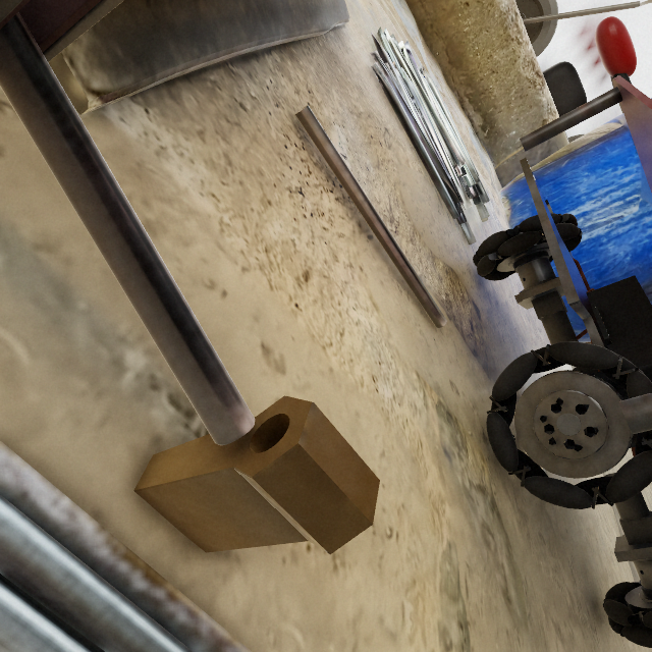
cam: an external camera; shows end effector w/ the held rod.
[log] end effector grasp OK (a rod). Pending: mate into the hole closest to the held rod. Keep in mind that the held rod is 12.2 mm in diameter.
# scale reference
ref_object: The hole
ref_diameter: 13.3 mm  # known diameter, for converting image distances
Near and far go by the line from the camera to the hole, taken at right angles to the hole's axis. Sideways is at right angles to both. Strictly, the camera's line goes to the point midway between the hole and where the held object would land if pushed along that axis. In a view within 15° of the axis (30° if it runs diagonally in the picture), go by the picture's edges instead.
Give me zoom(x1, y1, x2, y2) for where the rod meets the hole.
zoom(130, 290, 350, 510)
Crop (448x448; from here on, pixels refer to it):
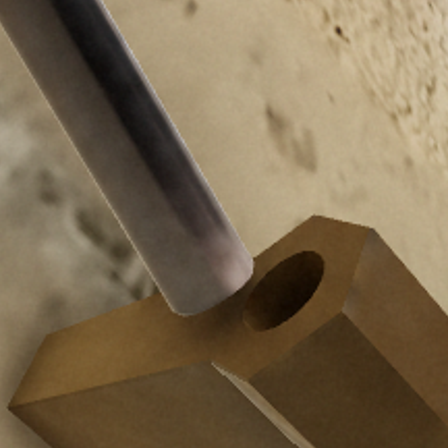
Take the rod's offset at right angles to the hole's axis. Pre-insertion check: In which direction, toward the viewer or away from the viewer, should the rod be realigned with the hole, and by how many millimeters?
Toward the viewer, 7 mm
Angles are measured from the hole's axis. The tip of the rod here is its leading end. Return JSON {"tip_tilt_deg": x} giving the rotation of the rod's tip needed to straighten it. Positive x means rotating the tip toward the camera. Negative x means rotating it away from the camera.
{"tip_tilt_deg": -11}
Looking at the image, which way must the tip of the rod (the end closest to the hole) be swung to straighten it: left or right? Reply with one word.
right
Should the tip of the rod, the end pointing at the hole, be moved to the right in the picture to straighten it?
Yes
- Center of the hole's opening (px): [283, 290]
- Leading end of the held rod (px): [216, 291]
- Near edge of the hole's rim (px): [302, 308]
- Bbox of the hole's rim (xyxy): [243, 251, 324, 331]
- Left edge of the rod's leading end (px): [176, 317]
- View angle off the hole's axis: 61°
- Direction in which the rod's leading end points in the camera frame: [0.46, 0.87, 0.17]
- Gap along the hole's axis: 3 mm
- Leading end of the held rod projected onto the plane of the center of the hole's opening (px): [232, 307]
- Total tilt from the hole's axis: 17°
